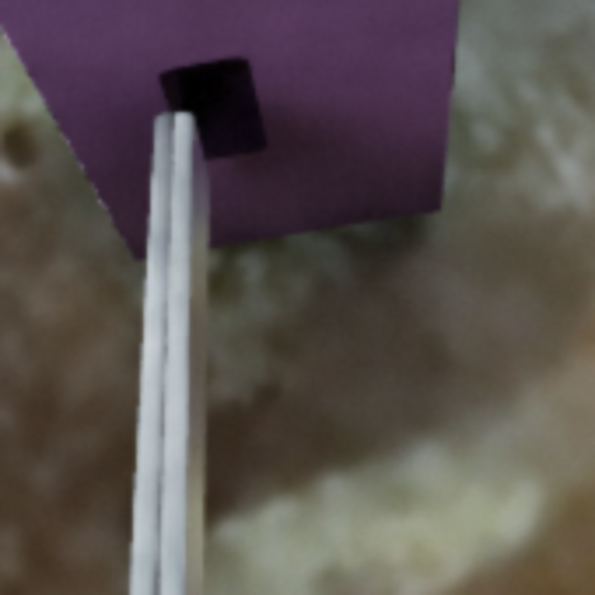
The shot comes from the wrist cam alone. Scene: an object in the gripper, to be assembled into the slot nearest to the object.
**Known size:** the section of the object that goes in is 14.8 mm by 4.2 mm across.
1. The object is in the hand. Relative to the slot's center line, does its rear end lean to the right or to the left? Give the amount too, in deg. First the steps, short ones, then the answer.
Leading end at x=183, y=145
30 mm back along its center line: x=174, y=413
If it were straight, that would be at x=217, y=411
The difference has a component of 42.6 px to the left
At about 10.23 px/mm, that's 42.6 / 10.23 = 4.2 mm
Its rear end leans asin(4.2 / 30) = 8° that way, so its leading end points to the right
So: left, 8°

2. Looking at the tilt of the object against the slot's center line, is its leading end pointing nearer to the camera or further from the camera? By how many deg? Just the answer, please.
0°

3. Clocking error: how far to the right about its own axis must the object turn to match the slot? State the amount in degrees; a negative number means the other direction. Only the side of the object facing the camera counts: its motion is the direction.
-3

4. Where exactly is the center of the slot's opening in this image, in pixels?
x=216, y=113

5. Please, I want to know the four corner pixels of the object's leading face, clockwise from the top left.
x=154, y=110, x=193, y=108, x=210, y=177, x=175, y=178

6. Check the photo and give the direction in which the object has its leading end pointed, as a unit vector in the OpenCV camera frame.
[0.03, -0.96, 0.26]

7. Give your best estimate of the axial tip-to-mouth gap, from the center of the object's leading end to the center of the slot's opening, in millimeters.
3.7 mm

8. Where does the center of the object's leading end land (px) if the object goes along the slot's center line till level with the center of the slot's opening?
x=180, y=117

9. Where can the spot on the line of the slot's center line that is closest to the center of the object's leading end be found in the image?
x=220, y=141
